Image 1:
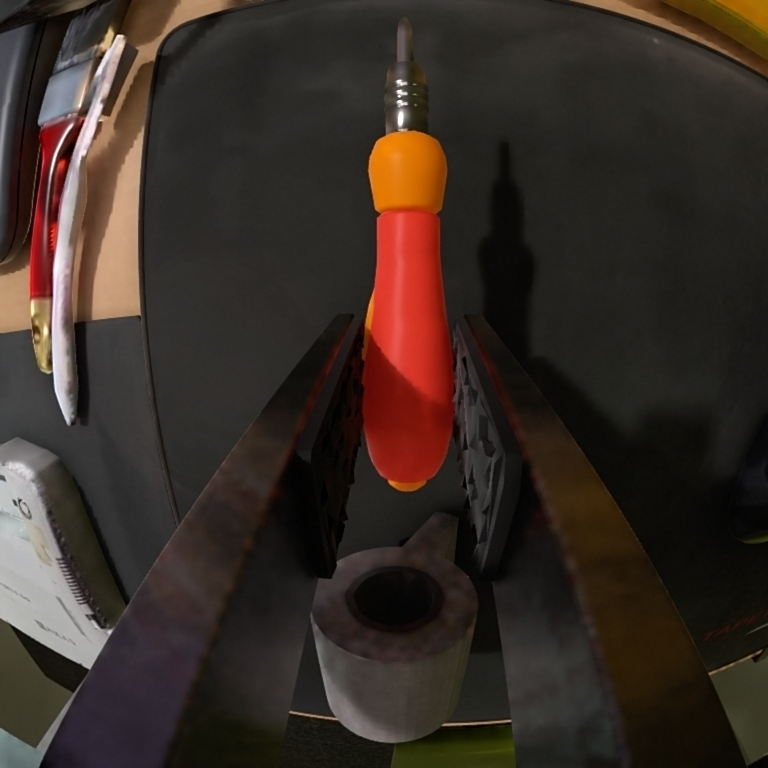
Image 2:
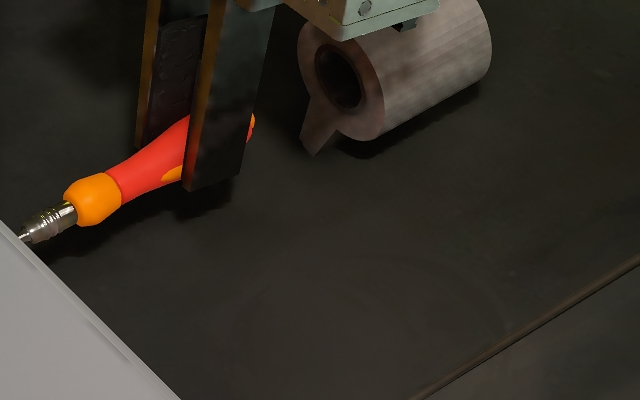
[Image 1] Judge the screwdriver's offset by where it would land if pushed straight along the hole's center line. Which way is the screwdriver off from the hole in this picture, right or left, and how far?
Right, 3.2 mm
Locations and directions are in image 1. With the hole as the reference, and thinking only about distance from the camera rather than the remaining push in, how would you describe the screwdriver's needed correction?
Further from the camera
